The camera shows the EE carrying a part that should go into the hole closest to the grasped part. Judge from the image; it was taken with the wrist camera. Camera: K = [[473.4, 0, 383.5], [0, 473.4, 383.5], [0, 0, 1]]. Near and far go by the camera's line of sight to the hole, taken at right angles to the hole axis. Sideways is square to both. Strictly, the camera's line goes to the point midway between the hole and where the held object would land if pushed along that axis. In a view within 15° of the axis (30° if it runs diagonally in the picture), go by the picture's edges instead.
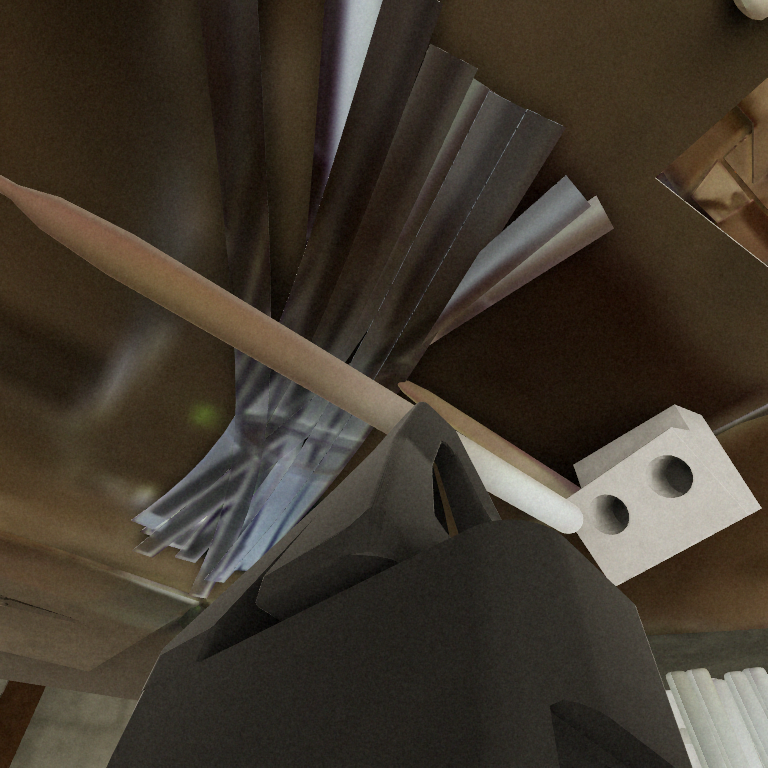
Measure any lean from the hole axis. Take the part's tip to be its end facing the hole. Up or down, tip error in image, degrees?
Down 19.2°

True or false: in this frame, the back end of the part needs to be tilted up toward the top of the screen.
False

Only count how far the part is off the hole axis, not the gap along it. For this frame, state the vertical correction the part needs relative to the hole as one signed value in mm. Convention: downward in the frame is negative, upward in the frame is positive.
-1.0 mm

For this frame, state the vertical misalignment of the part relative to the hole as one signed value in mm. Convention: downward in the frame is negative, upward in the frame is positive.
+1.0 mm

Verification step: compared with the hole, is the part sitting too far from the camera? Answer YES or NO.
YES
